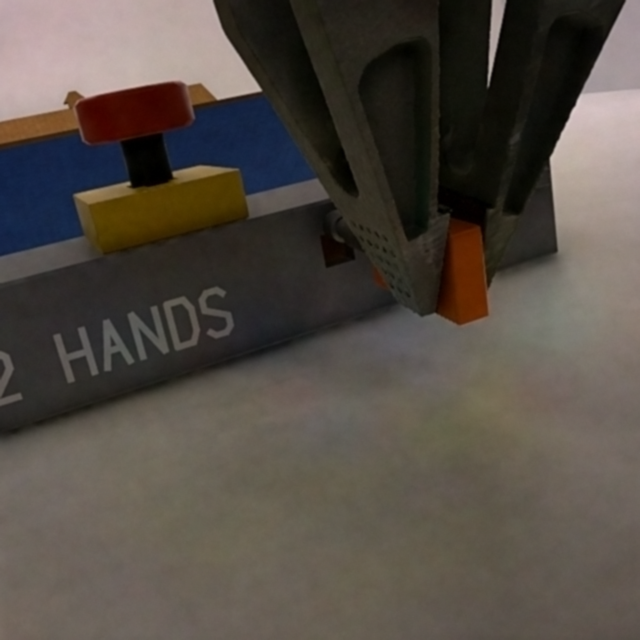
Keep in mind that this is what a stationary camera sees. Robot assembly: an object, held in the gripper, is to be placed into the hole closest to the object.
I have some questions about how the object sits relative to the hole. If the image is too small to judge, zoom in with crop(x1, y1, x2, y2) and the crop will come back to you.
crop(240, 150, 410, 320)
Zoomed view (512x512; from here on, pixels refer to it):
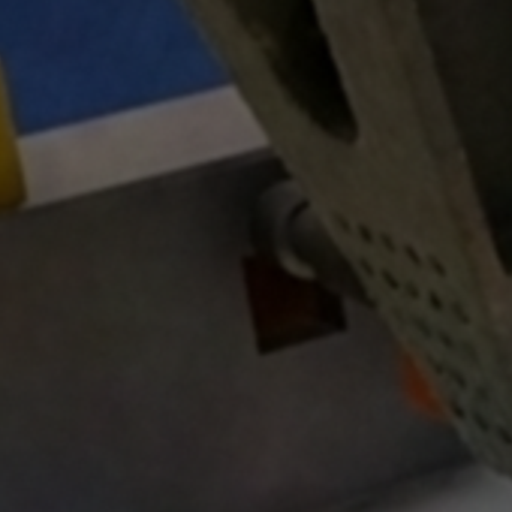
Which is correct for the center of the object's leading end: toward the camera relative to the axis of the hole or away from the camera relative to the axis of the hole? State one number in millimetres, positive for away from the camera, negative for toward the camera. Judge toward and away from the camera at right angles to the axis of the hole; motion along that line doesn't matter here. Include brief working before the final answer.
Leading end at (286, 223), hole at (294, 294)
Gap along the axis ≈ 1.0 mm
Pushed straight in, it lands at (281, 222)
Its miss has a component of 32.4 px toward the camera
Scale that way ≈ 9.68 px/mm
Offset = 32.4 / 9.68 = 3.3 mm
Final answer: -3.3
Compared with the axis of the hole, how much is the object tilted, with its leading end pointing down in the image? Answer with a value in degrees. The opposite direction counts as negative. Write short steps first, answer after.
Leading end at (286, 223)
10 mm back along its center line: (332, 241)
If it were straight, that would be at (333, 235)
The difference has a component of 6.3 px down in the image
At about 11.44 px/mm, that's 6.3 / 11.44 = 0.6 mm
Its back end leans asin(0.6 / 10) = 3° that way, so its leading end points up in the image
Final answer: -3
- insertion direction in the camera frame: [-0.40, -0.22, 0.89]
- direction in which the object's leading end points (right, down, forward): [-0.39, -0.28, 0.88]
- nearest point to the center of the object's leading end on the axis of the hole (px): (299, 296)
